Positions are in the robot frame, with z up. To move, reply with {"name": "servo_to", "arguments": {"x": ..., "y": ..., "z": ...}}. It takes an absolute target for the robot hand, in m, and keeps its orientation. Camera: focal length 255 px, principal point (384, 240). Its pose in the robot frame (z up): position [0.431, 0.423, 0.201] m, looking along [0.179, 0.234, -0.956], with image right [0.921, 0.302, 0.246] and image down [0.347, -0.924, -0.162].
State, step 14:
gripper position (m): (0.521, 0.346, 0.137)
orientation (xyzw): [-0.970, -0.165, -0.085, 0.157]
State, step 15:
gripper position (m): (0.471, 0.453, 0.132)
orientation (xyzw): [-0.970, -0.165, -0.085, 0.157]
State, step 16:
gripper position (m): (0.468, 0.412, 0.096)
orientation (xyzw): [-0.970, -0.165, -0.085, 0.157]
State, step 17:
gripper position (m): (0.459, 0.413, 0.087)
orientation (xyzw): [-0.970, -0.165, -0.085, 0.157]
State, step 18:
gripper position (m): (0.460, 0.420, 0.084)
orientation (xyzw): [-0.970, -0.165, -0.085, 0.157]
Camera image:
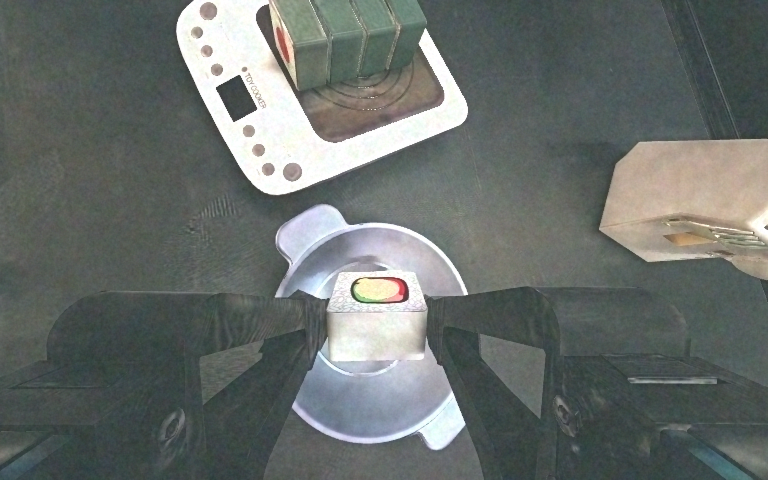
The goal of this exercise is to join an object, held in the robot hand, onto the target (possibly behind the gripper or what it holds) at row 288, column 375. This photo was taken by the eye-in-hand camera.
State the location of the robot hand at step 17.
(0.459, 0.413, 0.087)
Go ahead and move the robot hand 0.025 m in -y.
{"name": "servo_to", "arguments": {"x": 0.460, "y": 0.395, "z": 0.084}}
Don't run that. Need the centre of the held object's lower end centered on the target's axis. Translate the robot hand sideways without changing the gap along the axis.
{"name": "servo_to", "arguments": {"x": 0.461, "y": 0.423, "z": 0.084}}
